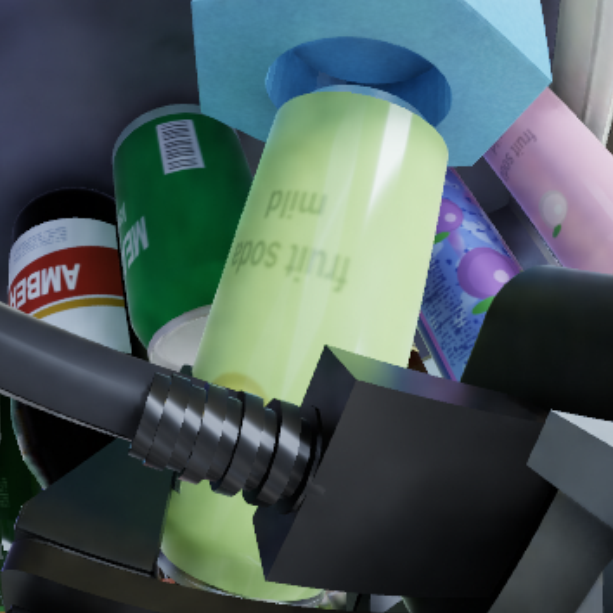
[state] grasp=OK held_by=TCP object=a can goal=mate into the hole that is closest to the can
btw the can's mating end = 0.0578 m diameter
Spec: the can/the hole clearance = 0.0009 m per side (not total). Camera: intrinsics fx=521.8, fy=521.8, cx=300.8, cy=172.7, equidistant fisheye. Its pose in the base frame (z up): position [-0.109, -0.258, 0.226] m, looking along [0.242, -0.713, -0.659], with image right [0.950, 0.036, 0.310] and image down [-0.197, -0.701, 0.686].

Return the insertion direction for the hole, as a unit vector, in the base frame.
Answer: [0.42, 0.34, -0.84]

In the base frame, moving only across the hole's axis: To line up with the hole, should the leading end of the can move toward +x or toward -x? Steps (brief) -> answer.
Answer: Move to the right ≈ -3.2 mm, along [0.89, 0.02, 0.45]
Move further from the camera ≈ -10.7 mm, along [0.18, -0.94, -0.30]
x: -3.2 × 0.89 + -10.7 × 0.18 = -4.8 mm
Answer: -x

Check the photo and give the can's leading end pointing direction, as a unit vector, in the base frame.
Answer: [0.52, 0.34, -0.78]

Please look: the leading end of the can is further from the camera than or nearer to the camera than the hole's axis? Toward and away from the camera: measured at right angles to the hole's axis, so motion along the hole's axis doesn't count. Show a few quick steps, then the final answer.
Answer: Leading end at [365, 123], hole at [358, 97]
Gap along the axis ≈ 3.0 mm
Pushed straight in, it lands at [365, 115]
Its miss has a component of 17.5 px further from the camera
Scale that way ≈ 1.63 px/mm
Offset = 17.5 / 1.63 = 10.7 mm
Answer: Further

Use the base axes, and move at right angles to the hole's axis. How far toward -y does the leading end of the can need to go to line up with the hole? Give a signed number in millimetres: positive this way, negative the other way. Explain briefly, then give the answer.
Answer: Move to the right ≈ -3.2 mm, along [0.89, 0.02, 0.45]
Move further from the camera ≈ -10.7 mm, along [0.18, -0.94, -0.30]
y: -3.2 × 0.02 + -10.7 × -0.94 = 10.0 mm
Answer: -10.0

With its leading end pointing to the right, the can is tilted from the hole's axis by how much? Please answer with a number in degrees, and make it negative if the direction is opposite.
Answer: 7

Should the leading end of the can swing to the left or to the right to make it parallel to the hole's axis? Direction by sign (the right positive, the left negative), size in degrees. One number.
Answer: -7

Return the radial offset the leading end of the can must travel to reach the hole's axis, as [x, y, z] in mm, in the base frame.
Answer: [-4.8, 10.0, 1.7]

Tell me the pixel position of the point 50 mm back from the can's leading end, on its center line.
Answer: [328, 266]

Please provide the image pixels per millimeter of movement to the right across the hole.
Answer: 3.1

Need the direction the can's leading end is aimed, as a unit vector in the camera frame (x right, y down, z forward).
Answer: [0.26, -0.88, 0.40]

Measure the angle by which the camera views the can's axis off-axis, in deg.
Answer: 59 deg
